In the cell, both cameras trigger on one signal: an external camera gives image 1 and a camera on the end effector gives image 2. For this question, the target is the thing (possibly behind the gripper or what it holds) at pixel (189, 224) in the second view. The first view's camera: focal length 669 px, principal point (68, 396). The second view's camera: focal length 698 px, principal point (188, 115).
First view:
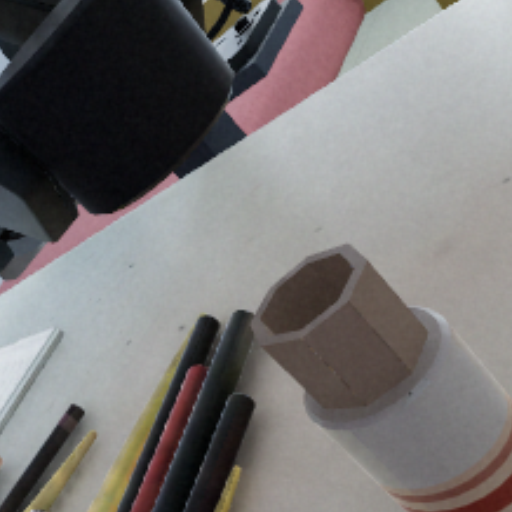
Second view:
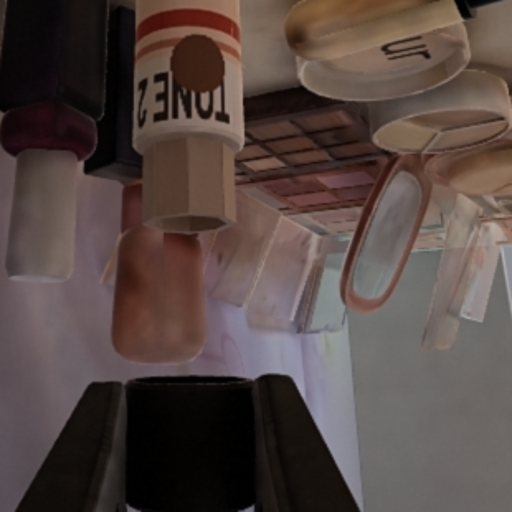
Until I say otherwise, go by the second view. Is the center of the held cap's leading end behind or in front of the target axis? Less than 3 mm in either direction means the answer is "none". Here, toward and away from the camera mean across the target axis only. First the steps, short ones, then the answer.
The second view: leading end at (190, 379), target at (189, 224)
The first view: leading end at (159, 146), target at (304, 294)
Let g be the gap along the axis, d the offset away from the second view's camera, and s the offset to the right in the second view
s ≈ 0.0 mm
In the second view it looks 22.8 mm out along the axis: 0.98 g + 0.22 d = 22.8
In the first view it looks 21.5 mm out along the axis: 0.88 g - 0.45 d + 0.16 s = 21.5
Solving: g = 23.6 mm, d = -1.6 mm
Answer: none
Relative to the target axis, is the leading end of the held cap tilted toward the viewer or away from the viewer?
toward
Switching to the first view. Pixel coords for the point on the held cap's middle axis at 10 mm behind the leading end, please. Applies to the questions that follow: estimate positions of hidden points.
(93, 72)
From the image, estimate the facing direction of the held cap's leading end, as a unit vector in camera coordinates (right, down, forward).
[0.70, 0.57, 0.42]
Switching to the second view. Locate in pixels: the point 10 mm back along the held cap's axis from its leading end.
(190, 453)
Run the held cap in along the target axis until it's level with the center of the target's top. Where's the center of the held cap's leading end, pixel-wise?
(189, 222)
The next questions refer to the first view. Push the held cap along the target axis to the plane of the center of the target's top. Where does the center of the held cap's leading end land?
(296, 293)
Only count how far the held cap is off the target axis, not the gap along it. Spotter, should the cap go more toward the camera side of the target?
Yes
